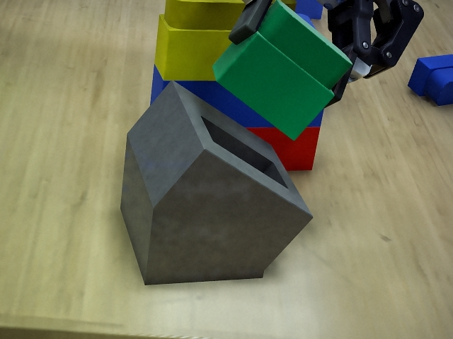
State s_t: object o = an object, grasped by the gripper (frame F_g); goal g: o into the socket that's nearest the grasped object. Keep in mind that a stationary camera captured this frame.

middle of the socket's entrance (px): (244,152)
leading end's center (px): (252,103)
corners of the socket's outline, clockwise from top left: (200,115), (273,162), (288,189), (213,141)
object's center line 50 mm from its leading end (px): (306,42)
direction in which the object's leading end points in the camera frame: [-0.64, 0.73, 0.25]
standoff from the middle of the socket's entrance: 27.0 mm
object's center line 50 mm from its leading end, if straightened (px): (305,42)
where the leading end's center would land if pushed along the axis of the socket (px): (225,135)
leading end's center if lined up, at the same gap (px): (272,120)
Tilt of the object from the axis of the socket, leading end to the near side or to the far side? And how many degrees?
near side, 1 degree
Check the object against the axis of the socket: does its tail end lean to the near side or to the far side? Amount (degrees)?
far side, 1 degree
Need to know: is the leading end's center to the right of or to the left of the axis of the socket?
left
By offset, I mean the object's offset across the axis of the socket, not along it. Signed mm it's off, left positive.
16.3 mm
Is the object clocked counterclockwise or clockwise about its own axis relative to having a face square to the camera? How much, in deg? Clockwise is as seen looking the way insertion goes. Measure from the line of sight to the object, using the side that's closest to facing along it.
counterclockwise, 18 degrees
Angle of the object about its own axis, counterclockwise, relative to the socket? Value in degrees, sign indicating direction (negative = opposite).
-13
